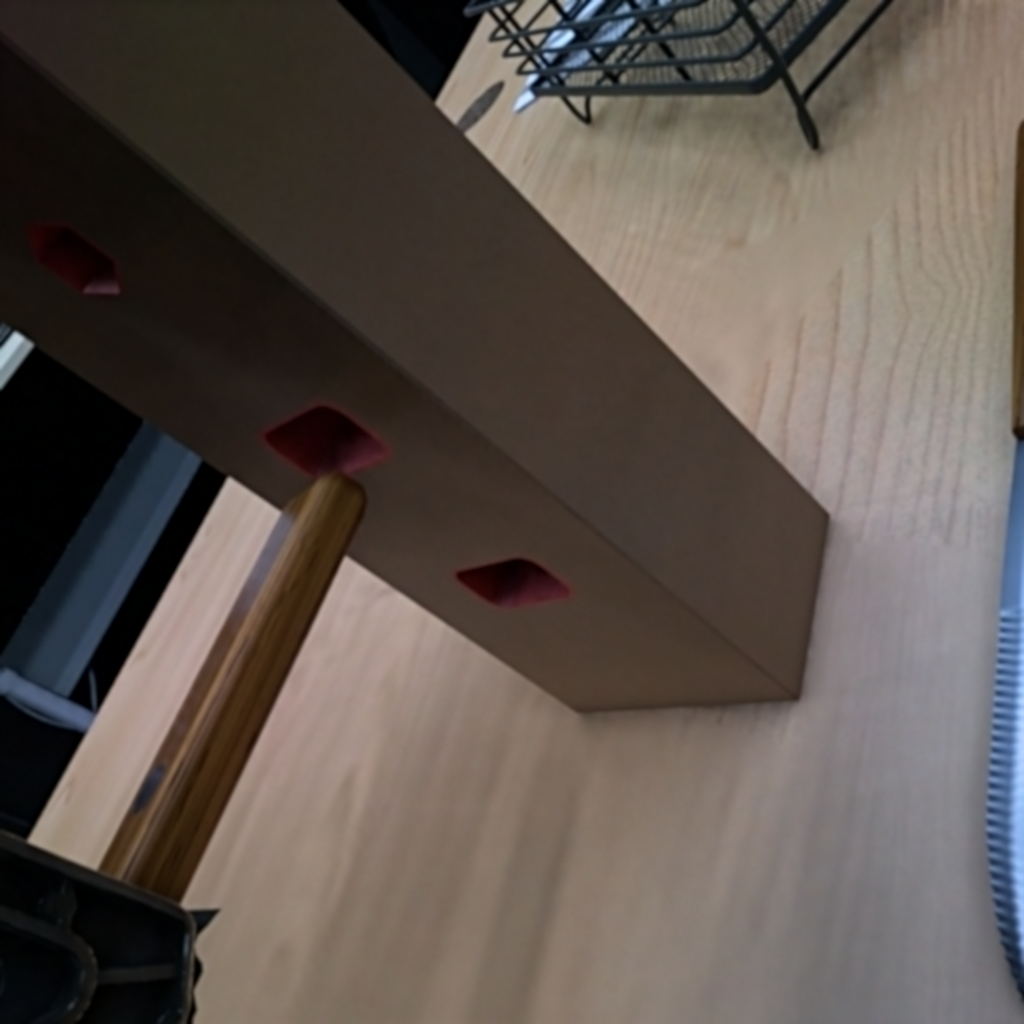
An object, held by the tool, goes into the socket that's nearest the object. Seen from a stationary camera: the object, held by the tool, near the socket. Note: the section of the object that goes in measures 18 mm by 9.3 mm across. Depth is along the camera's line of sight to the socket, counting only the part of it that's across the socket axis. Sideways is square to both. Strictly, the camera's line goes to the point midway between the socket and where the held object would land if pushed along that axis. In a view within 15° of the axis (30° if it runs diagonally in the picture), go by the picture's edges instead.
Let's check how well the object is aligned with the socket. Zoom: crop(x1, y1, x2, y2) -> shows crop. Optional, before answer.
crop(120, 390, 620, 890)
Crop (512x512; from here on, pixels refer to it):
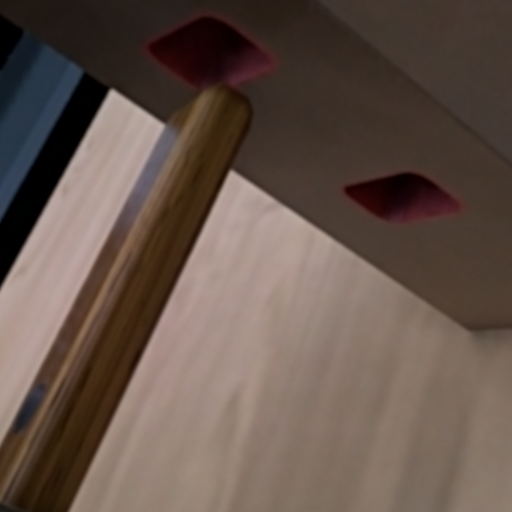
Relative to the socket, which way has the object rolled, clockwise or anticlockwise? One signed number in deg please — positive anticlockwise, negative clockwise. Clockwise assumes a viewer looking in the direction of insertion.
7
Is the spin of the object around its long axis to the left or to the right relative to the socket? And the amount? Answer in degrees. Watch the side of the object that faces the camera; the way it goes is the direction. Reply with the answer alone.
left, 7 deg
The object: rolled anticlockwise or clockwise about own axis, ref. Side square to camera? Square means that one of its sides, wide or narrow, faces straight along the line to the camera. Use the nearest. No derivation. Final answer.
clockwise
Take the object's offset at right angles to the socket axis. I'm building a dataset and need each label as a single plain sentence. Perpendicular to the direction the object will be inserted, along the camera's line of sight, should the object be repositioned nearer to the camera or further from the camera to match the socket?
It should be repositioned nearer to the camera.
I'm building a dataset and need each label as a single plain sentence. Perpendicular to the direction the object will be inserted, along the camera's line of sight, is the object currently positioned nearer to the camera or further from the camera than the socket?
It is positioned further from the camera.
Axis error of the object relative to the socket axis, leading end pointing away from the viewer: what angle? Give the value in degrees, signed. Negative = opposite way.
4
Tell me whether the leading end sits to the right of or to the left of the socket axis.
right
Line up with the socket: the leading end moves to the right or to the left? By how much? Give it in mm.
left, 4.7 mm
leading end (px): (219, 101)
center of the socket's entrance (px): (208, 56)
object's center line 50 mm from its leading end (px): (78, 383)
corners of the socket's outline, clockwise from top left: (140, 48), (211, 11), (281, 64), (206, 95)
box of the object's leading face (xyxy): [185, 76, 254, 124]
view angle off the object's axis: 59 deg
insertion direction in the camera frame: [0.30, -0.82, 0.49]
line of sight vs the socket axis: 61 deg
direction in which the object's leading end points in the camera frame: [0.28, -0.78, 0.56]
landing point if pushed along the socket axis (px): (233, 71)
